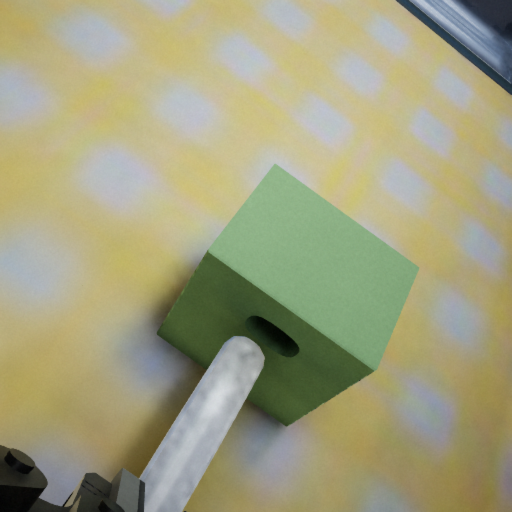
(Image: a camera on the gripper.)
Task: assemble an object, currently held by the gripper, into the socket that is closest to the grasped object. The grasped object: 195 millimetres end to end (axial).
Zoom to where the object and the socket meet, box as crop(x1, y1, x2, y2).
crop(130, 290, 340, 500)
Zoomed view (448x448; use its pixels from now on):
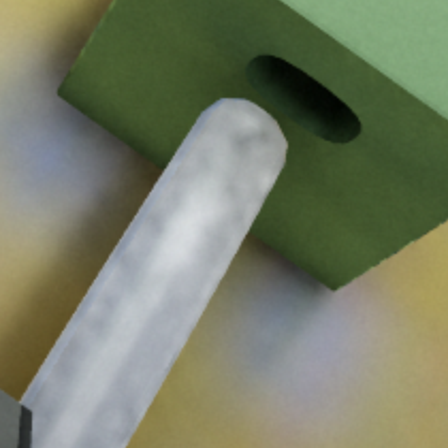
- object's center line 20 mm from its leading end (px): (192, 217)
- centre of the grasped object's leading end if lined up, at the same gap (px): (292, 116)
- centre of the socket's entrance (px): (302, 100)
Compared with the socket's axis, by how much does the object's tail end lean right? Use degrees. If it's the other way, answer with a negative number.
-1
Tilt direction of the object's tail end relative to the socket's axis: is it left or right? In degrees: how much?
left, 1°
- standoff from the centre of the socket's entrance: 3.3 mm
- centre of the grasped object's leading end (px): (260, 110)
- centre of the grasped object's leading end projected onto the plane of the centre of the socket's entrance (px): (270, 94)
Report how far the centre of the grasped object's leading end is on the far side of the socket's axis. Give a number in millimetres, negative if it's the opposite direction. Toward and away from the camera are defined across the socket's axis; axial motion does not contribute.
3.4
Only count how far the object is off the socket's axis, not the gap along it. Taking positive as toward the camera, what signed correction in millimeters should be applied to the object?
+3.4 mm
